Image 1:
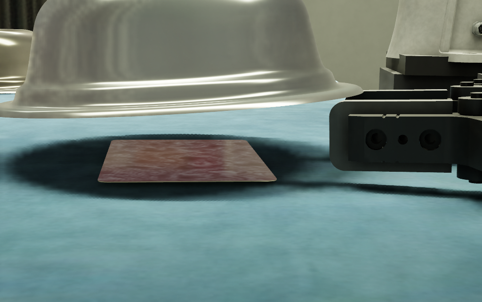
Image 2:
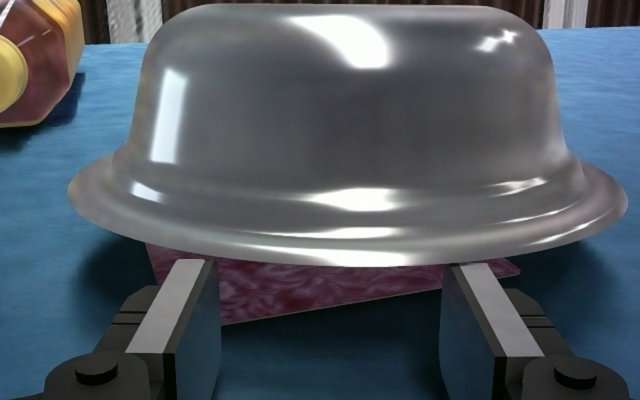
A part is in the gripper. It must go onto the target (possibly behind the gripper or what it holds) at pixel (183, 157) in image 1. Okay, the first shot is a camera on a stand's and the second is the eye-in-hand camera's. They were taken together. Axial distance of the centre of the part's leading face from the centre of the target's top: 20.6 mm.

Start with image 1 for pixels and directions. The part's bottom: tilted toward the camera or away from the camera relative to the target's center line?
Toward
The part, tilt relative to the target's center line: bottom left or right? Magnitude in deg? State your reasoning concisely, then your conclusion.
Bottom at (177, 99)
30 mm back along its center line: (172, 17)
If it were straight, that would be at (178, 17)
The difference has a component of 5.3 px left
At about 2.74 px/mm, that's 5.3 / 2.74 = 1.9 mm
Its upper end leans asin(1.9 / 30) = 4° that way, so its bottom points right
So: Right, 4°
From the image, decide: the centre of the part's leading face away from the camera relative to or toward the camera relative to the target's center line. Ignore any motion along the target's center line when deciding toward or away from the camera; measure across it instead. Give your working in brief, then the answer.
Image 1: bottom at (177, 99), target at (183, 157)
Image 2: bottom at (344, 174), target at (322, 253)
Let g be the gap along the axis, d the offset away from image 1's camera, and s the offset to the right in image 1
s ≈ -2.1 mm
In image 1 it looks 21.4 mm out along the axis: 0.99 g + 0.17 d = 21.4
In image 2 it looks 5.7 mm across the axis (right is positive): 0.95 d + 0.3 s = 5.7
Solving: g = 20.5 mm, d = 6.7 mm
So: Away
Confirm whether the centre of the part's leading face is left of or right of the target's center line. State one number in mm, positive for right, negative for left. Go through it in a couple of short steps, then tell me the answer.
Bottom at (177, 99), target at (183, 157)
Gap along the axis ≈ 20.6 mm
Pushed straight on, it lands at (177, 154)
Its miss has a component of 5.7 px left
Scale that way ≈ 2.7 px/mm
Offset = 5.7 / 2.7 = 2.1 mm
So: -2.1
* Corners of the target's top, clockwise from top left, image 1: (111, 139), (246, 139), (279, 180), (95, 181)
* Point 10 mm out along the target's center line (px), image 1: (183, 130)
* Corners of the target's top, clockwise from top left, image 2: (141, 236), (422, 200), (527, 273), (171, 333)
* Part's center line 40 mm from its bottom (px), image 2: (346, 15)
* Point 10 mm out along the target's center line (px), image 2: (322, 218)
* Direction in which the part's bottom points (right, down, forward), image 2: [-0.01, 0.96, 0.26]
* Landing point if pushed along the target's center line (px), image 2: (343, 247)
